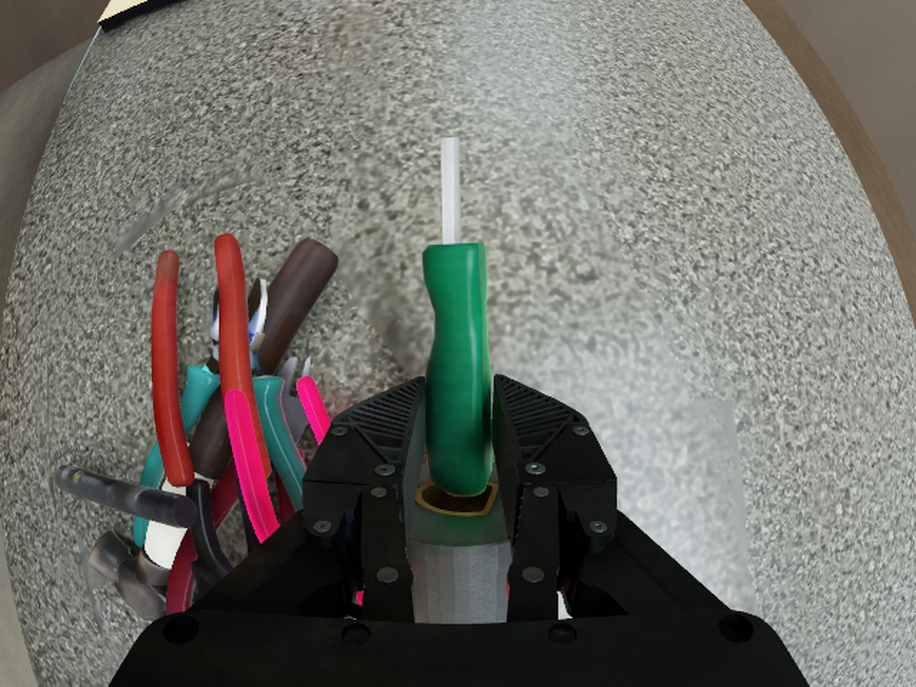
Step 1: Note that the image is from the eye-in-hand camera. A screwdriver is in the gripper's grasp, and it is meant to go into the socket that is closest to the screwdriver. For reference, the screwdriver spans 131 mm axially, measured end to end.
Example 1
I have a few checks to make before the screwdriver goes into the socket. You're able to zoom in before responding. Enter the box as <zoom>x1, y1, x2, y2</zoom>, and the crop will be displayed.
<zoom>300, 230, 600, 530</zoom>
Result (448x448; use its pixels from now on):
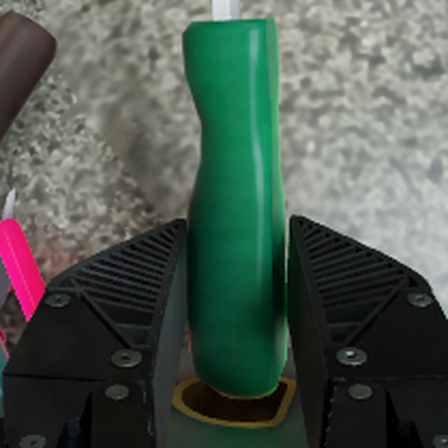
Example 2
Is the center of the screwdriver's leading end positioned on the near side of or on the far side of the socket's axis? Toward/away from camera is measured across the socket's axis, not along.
Far side
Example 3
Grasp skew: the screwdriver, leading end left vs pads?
No
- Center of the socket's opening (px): (238, 397)
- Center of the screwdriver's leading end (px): (244, 388)
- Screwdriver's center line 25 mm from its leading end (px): (241, 304)
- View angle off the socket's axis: 62.4 degrees
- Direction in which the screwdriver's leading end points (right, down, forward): [0.03, 0.97, 0.24]
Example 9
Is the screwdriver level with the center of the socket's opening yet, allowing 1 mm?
Yes
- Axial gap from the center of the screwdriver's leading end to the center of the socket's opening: 0.4 mm
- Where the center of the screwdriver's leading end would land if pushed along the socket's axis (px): (244, 390)
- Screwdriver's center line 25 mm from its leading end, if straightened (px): (243, 300)
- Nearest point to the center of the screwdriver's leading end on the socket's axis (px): (238, 395)
